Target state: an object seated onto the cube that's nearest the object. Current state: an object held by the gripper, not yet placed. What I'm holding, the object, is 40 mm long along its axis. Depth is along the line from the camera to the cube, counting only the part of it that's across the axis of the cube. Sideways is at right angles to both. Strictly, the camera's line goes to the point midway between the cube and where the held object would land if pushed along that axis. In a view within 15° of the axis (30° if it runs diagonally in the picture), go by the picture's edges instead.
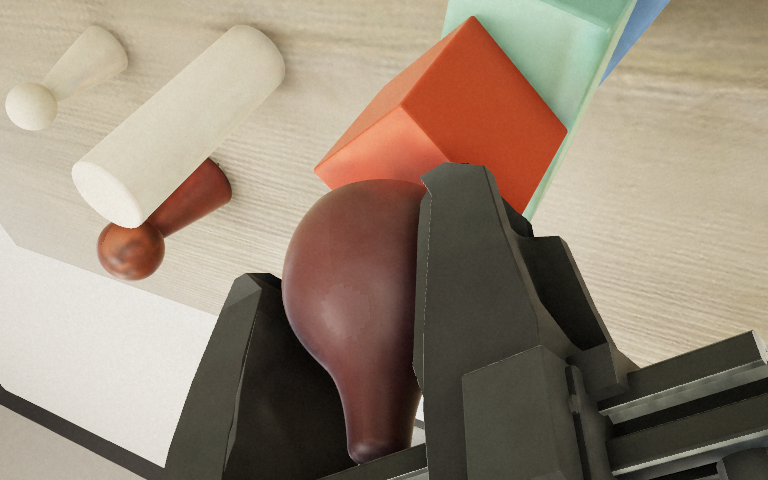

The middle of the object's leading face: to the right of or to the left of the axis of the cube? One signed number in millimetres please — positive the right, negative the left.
0
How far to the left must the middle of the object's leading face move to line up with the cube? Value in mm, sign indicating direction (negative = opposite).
0
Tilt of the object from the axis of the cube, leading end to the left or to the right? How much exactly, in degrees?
24.8° left
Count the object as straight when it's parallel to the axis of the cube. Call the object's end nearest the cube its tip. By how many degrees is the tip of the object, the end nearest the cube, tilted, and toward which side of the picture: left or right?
24.8° to the left
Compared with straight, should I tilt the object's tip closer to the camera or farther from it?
Closer to the camera.
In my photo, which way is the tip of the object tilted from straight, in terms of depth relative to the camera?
Away from the camera
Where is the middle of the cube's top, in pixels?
[407, 200]
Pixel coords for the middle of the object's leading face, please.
[384, 237]
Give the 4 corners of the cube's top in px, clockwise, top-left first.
[310, 171], [398, 105], [518, 231], [415, 274]
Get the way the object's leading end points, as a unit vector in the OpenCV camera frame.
[0.02, -0.77, 0.64]
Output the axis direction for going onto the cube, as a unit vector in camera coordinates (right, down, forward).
[0.47, -0.68, 0.57]
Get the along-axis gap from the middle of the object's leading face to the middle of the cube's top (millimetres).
9
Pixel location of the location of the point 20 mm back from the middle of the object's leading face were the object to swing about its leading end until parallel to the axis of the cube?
[323, 325]
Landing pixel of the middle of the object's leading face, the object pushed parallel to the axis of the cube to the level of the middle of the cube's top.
[409, 201]
